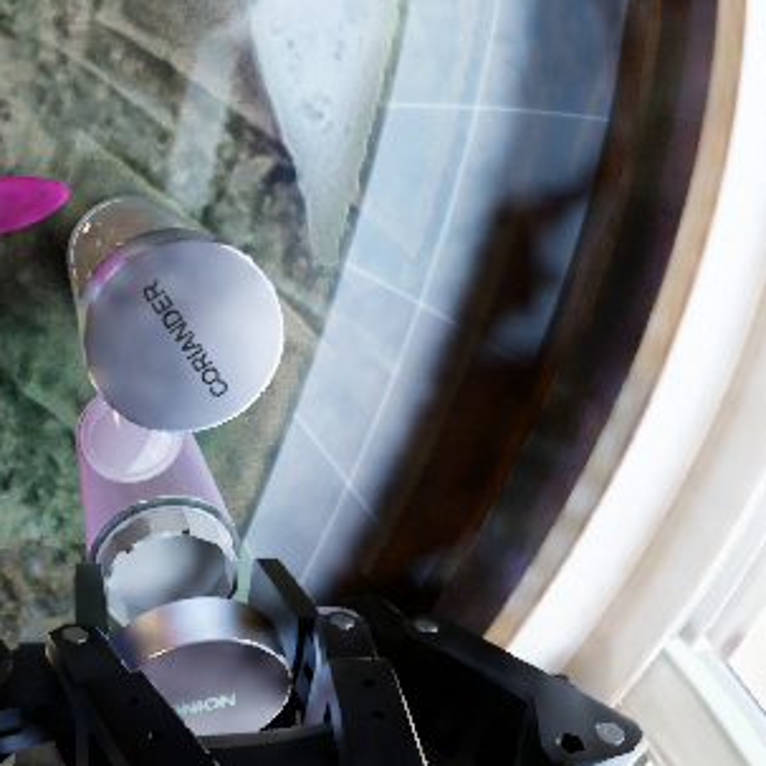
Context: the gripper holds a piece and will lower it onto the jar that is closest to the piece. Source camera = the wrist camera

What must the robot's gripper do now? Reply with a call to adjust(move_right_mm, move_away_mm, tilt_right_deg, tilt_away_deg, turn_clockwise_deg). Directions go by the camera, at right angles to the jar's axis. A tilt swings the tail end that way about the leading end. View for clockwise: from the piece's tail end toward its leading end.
adjust(-0.1, -2.1, 1, 0, 0)
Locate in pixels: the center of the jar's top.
[171, 586]
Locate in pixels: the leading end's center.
[190, 663]
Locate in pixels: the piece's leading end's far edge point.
[202, 713]
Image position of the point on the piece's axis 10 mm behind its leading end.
[197, 696]
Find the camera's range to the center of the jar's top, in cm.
16.6 cm
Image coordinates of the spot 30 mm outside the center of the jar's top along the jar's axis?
[192, 671]
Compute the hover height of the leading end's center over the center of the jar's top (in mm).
26 mm
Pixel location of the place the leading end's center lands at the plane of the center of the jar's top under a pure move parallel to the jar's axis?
[173, 592]
